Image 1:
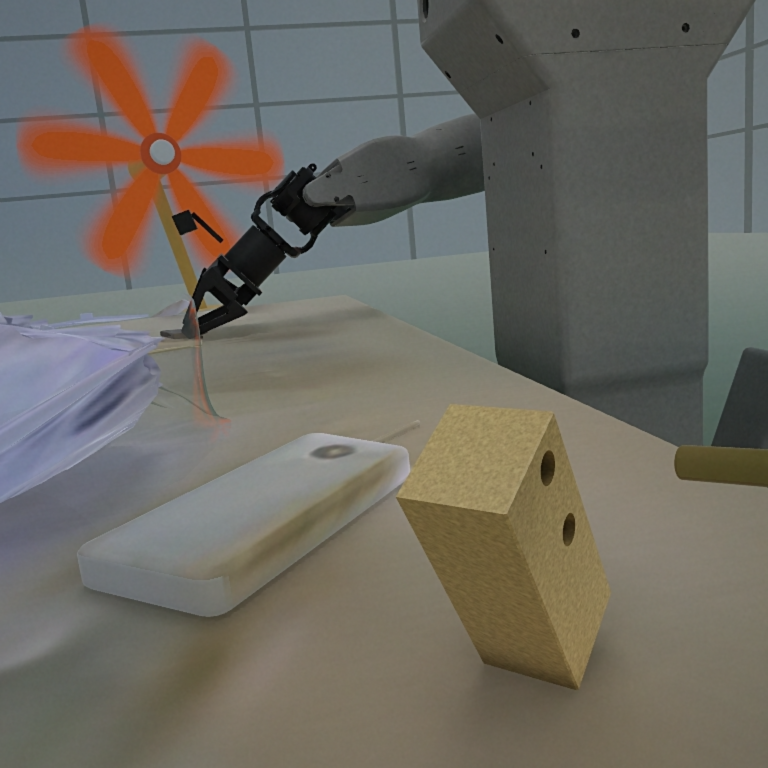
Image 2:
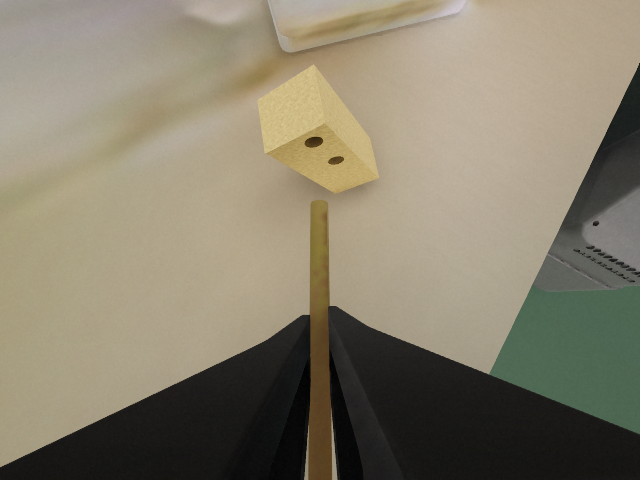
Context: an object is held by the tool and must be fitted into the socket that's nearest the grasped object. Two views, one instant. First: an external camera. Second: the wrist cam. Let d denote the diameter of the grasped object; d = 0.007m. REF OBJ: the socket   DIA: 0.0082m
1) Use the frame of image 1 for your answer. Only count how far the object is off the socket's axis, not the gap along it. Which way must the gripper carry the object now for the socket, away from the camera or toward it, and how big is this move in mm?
Away from the camera, 4.4 mm.

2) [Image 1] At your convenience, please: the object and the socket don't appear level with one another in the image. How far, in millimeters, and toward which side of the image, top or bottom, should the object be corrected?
Toward the bottom, 4.3 mm

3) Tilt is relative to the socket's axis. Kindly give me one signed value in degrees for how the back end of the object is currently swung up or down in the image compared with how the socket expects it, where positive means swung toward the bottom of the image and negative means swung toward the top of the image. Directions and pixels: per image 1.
-2°

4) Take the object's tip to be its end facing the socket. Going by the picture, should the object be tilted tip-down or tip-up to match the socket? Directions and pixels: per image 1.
tip-up

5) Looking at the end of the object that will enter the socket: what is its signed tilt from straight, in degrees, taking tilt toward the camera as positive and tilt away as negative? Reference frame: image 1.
-11°
